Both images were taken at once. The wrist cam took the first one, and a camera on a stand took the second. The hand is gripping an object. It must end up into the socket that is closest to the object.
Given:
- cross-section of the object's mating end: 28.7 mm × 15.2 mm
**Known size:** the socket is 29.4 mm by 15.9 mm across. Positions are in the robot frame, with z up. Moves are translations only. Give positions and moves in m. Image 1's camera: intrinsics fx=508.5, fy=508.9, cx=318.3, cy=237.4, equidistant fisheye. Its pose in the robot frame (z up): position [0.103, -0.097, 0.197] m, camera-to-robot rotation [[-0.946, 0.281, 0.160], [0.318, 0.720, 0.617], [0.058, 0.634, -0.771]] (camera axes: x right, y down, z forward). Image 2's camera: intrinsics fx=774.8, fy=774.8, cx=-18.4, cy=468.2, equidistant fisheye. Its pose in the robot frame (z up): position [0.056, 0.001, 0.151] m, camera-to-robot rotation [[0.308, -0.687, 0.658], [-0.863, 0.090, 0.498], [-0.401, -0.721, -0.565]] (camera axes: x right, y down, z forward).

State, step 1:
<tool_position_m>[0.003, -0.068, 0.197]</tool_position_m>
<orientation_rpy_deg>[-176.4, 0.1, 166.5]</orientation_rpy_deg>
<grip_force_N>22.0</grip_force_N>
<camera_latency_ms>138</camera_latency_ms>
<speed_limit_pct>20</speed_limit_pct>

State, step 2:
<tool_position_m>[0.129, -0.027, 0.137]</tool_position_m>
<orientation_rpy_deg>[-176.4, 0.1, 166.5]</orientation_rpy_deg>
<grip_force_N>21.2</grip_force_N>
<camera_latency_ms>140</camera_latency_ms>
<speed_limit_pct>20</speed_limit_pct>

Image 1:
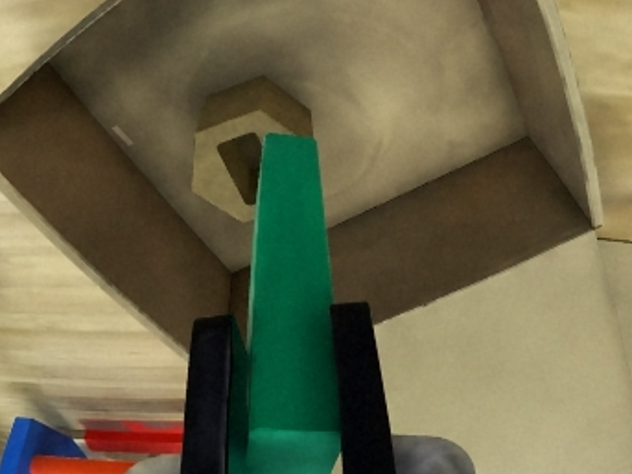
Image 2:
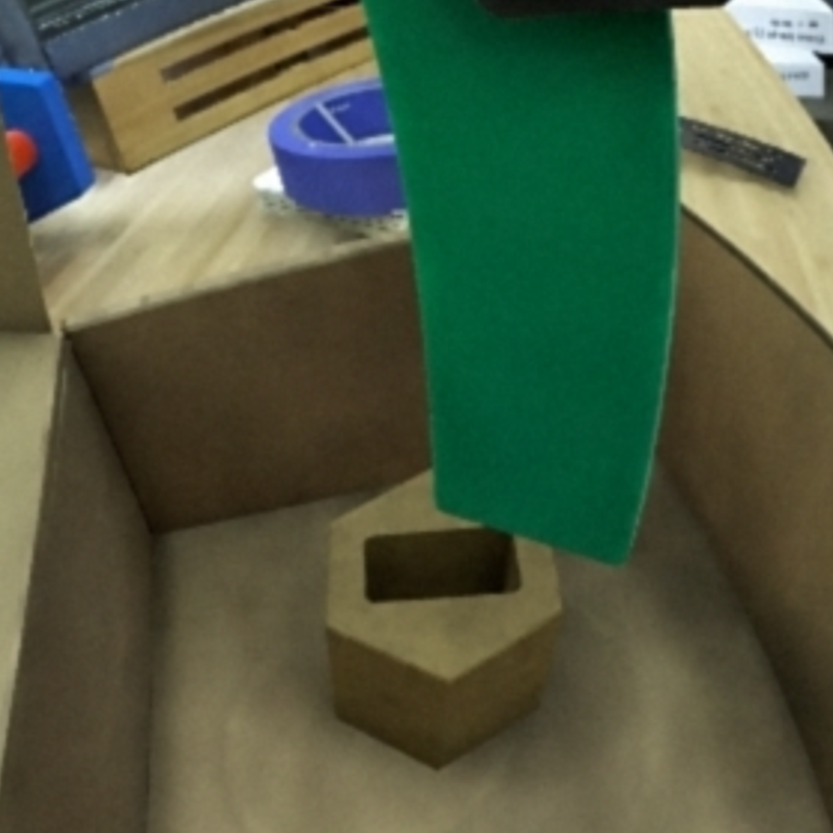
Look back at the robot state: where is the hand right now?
[0.129, -0.027, 0.137]
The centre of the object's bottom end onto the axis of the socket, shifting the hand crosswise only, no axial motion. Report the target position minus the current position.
[0.018, 0.013, 0.000]
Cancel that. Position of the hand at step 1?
[0.003, -0.068, 0.197]
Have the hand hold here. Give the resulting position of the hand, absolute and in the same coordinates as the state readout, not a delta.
[0.129, -0.027, 0.137]
